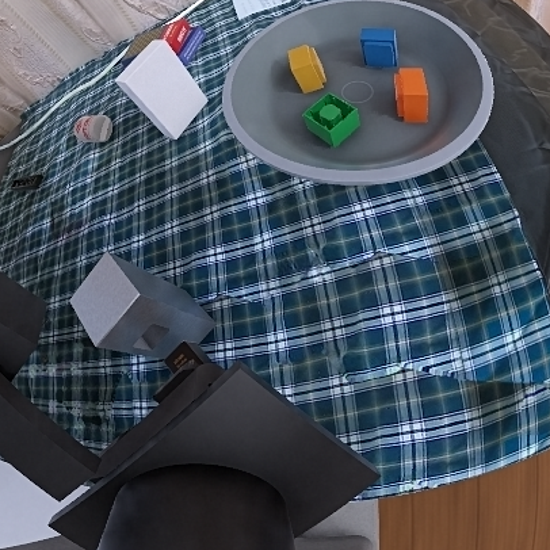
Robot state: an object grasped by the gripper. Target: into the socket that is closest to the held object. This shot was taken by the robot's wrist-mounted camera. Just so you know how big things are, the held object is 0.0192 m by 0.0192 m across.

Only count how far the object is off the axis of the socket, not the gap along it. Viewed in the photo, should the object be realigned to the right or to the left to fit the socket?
Left
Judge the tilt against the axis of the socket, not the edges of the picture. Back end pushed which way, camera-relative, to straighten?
Toward the camera.
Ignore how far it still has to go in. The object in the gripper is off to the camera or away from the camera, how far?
Away from the camera, 4.7 mm.
